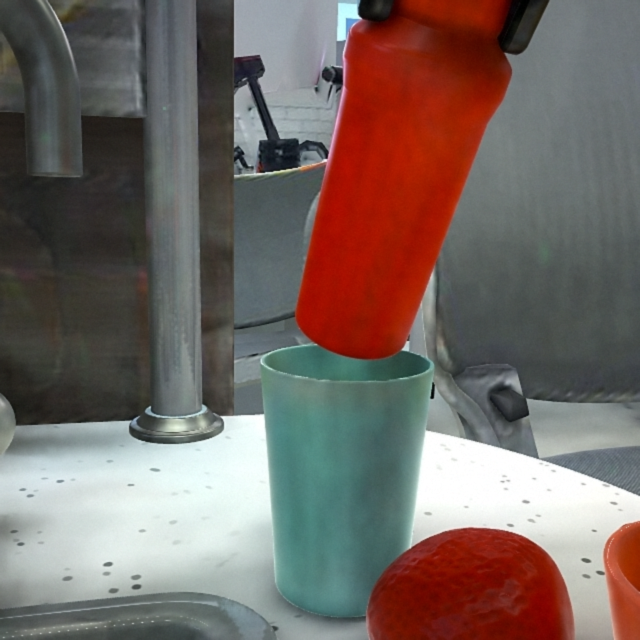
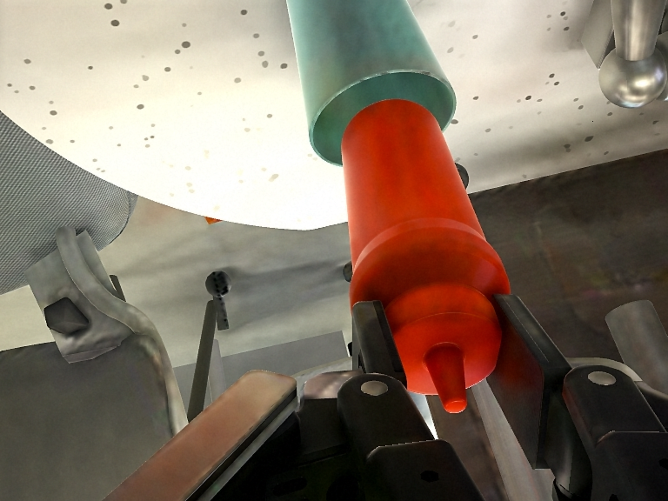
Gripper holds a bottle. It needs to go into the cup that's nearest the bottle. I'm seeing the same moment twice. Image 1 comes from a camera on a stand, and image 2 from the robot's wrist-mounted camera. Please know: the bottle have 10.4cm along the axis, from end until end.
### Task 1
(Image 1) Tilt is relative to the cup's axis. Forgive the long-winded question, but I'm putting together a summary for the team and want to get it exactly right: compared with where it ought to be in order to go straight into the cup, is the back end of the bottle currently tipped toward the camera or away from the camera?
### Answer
Toward

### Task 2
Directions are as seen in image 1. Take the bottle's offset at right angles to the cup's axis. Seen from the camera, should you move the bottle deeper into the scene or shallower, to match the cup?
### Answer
Deeper

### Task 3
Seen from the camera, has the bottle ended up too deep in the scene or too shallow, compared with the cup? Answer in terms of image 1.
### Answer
Too shallow

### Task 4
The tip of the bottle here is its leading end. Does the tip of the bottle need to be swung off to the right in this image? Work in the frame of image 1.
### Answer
Yes.

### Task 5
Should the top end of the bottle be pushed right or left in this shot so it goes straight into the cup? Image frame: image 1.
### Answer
Left.
